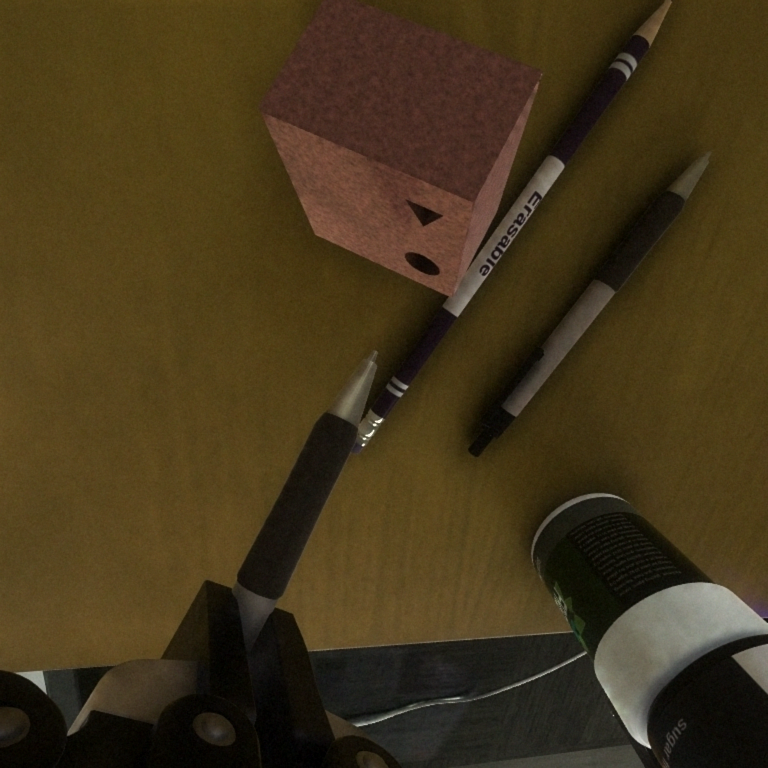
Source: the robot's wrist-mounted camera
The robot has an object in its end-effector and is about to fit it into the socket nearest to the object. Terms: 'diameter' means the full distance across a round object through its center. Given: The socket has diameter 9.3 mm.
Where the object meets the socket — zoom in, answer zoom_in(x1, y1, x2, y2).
zoom_in(290, 180, 620, 510)
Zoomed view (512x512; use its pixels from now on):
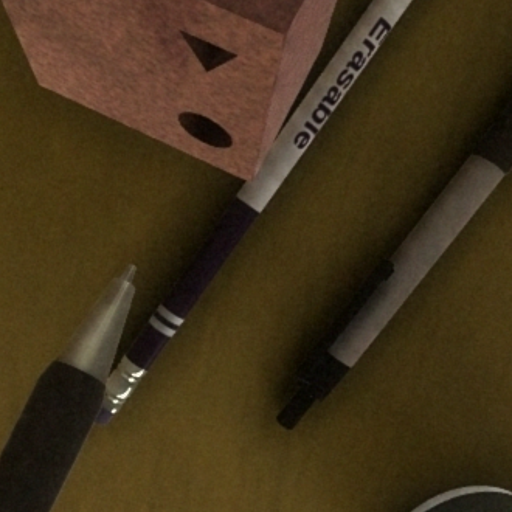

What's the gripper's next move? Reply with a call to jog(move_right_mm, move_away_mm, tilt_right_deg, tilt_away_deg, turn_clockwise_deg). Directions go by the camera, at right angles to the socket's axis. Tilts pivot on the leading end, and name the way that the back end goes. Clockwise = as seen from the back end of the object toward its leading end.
jog(0.0, -2.7, -2, 9, 0)

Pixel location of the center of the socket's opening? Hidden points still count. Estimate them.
(205, 130)

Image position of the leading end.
(132, 266)

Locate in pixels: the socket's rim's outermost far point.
(199, 140)

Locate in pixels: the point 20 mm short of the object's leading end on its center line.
(75, 383)

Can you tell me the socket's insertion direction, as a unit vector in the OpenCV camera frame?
[0.46, -0.88, 0.12]

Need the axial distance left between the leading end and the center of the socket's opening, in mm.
23.4 mm

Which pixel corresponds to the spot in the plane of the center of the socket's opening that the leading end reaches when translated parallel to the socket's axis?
(201, 136)
